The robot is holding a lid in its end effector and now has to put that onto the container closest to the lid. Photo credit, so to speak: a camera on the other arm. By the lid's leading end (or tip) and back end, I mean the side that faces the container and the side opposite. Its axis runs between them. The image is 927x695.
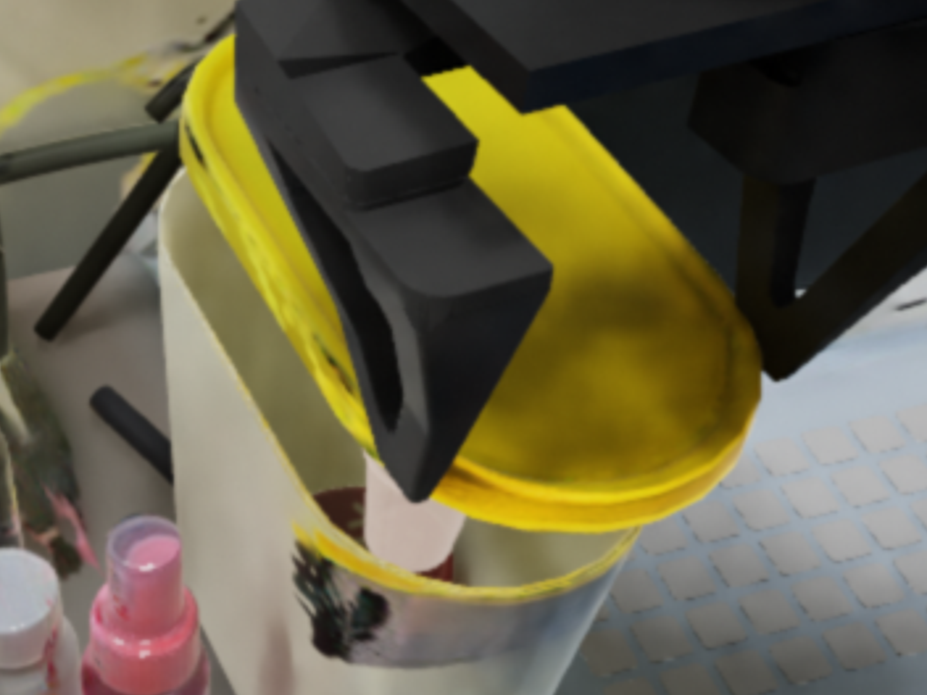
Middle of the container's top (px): [389, 327]

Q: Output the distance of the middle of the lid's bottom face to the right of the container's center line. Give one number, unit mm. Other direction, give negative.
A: +8

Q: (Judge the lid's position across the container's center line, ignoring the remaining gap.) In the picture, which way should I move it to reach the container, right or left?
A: left
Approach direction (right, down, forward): [0.00, 0.59, 0.81]
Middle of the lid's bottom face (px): [441, 248]

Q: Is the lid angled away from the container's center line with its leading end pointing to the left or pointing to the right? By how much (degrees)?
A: 1° left
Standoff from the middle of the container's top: 24 mm
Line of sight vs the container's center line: 47°
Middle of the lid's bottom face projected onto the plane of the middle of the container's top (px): [425, 328]
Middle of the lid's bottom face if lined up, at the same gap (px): [403, 246]
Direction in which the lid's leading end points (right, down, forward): [-0.02, 0.58, 0.82]
